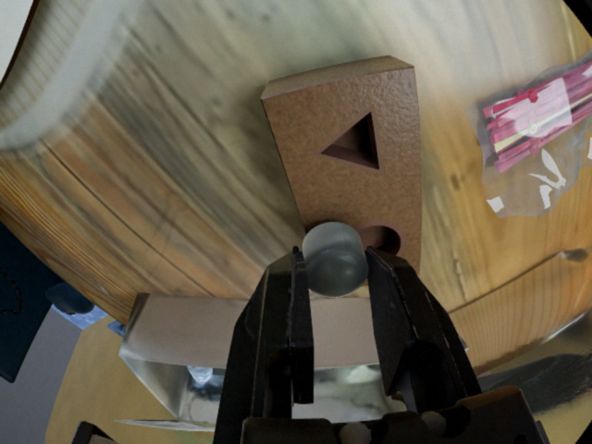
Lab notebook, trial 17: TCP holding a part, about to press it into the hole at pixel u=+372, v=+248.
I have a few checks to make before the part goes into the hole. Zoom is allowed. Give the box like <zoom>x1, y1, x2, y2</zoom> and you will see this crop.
<zoom>190, 150, 450, 410</zoom>
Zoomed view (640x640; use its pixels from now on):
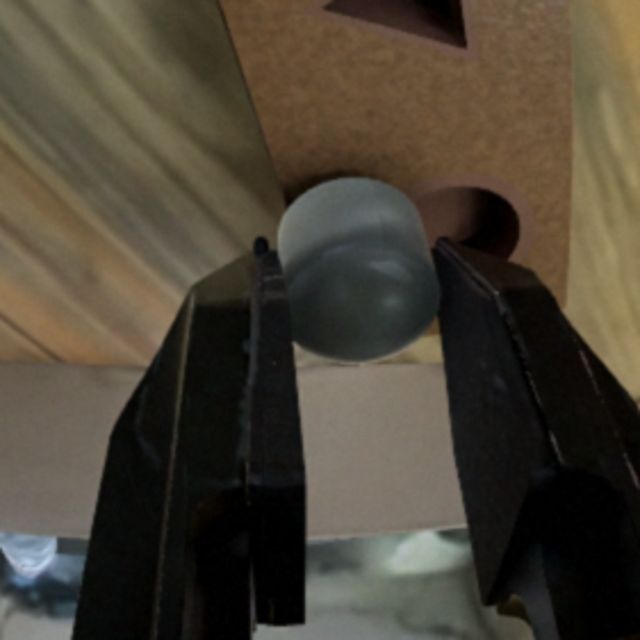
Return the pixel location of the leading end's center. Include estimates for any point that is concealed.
[350, 237]
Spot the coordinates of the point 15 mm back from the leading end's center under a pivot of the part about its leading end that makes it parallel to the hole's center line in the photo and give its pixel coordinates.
[358, 313]
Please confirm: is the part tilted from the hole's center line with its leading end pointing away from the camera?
Yes
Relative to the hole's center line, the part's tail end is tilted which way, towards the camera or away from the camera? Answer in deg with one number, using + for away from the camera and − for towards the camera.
-6.8
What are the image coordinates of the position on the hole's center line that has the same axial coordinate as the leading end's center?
[454, 258]
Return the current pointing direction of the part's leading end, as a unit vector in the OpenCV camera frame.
[0.02, -0.53, 0.85]
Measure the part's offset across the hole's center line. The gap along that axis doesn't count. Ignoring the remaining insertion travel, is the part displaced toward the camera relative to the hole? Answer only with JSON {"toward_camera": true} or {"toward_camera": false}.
{"toward_camera": true}
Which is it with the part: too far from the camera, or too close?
Too close to the camera, 9 mm.
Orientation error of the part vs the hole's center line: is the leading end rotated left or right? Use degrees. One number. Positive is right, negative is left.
-1.6
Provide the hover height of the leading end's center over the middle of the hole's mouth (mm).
4 mm
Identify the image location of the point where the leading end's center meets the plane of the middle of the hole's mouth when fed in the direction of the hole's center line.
[348, 220]
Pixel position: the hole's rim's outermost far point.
[455, 289]
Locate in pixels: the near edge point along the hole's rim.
[443, 187]
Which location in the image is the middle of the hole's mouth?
[450, 242]
